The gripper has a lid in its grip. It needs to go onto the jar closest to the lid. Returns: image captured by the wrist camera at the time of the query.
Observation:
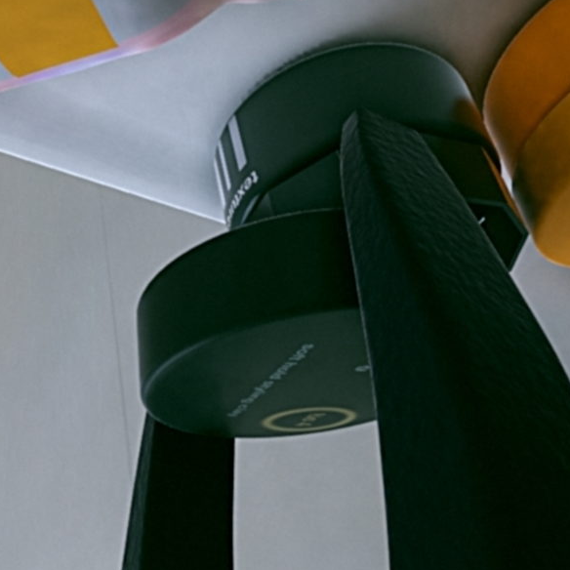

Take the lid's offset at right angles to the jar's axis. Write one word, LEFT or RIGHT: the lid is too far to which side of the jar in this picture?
LEFT
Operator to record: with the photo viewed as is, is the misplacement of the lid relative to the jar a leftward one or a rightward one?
Leftward
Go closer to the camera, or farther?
Farther.
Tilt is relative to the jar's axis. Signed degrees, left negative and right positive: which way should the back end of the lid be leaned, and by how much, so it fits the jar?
+4.0°
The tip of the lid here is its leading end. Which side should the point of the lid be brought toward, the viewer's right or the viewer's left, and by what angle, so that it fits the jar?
The viewer's left, 4.0°
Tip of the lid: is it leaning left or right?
Right.
